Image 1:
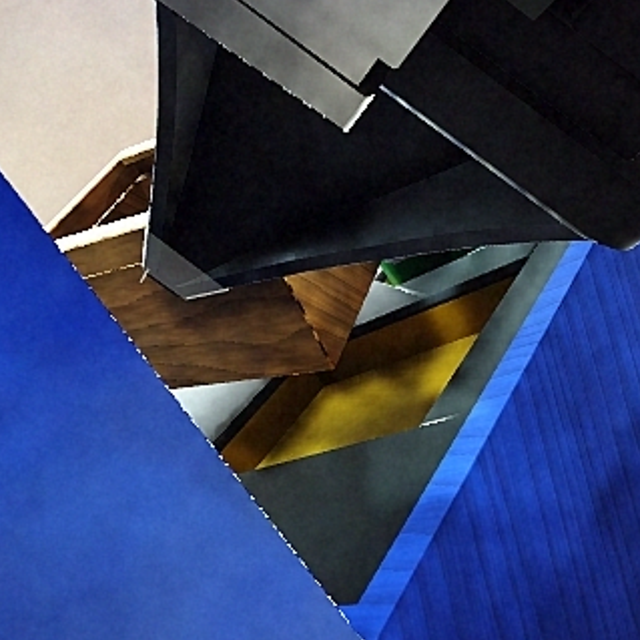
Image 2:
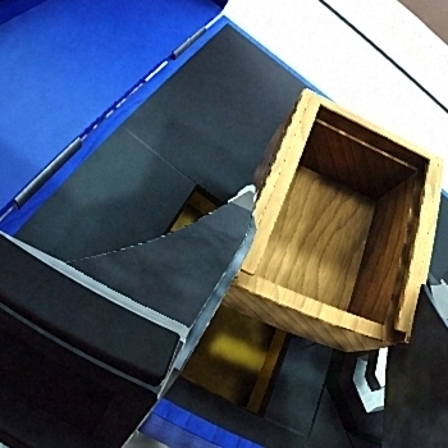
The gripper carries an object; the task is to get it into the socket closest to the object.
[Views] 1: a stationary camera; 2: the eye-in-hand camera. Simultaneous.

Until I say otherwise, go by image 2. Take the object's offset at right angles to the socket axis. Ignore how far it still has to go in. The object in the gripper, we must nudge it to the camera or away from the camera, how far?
To the camera, 23.2 mm.
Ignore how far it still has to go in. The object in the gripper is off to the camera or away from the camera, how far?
Away from the camera, 23.2 mm.
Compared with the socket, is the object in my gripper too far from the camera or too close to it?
It's too far from the camera.
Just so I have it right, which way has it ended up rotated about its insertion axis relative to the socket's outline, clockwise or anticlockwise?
Anticlockwise
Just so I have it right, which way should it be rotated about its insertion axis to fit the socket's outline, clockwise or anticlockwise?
Clockwise
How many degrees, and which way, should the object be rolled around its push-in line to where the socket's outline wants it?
6° clockwise.
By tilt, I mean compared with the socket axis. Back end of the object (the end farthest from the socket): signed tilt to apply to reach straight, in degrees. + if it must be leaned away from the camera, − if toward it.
19°
